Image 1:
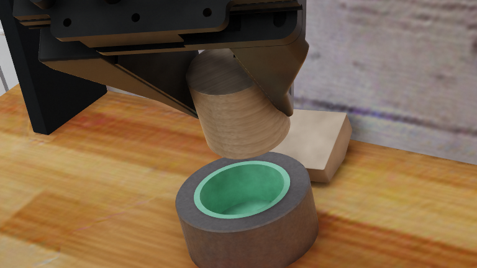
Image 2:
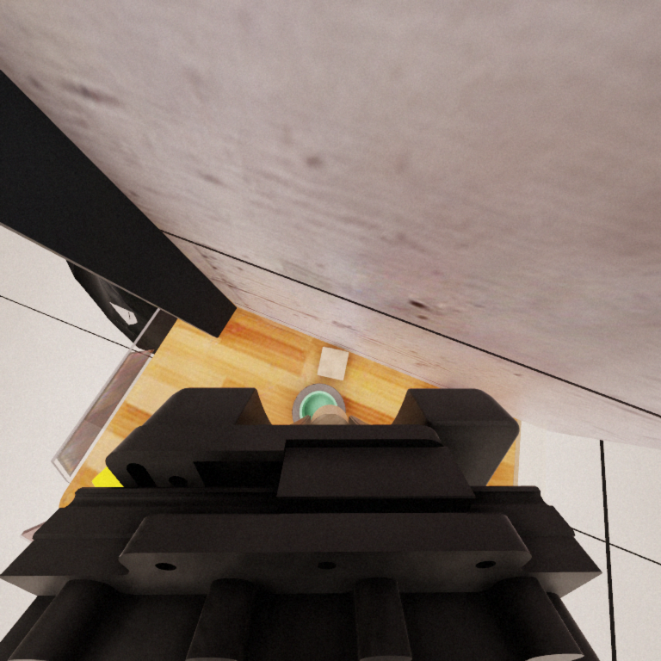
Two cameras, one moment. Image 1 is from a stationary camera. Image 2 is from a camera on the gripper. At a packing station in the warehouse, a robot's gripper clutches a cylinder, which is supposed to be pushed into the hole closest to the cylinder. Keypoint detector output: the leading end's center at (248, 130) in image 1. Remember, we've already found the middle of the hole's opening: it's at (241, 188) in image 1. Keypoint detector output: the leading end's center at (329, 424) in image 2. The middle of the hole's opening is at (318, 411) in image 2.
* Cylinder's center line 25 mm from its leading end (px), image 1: (232, 75)
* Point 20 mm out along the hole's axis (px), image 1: (231, 144)
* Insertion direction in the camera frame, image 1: [0.20, 0.84, 0.51]
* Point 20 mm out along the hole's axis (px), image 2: (317, 412)
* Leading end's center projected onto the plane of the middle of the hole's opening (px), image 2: (330, 420)
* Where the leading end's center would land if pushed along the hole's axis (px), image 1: (264, 200)
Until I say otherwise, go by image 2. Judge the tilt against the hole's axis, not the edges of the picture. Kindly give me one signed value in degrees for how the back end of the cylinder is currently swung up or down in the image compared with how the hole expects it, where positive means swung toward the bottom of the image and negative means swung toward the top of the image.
+9°
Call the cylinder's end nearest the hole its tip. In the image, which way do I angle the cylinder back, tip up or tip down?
Tip down
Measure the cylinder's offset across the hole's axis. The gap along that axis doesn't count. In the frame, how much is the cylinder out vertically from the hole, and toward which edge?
8 mm, toward the bottom edge
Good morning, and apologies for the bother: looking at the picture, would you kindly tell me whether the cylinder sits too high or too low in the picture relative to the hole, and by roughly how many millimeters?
Too low, by 8 mm
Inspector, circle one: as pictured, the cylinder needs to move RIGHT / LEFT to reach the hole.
Left
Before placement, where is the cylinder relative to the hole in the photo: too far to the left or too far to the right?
It's too far to the right.
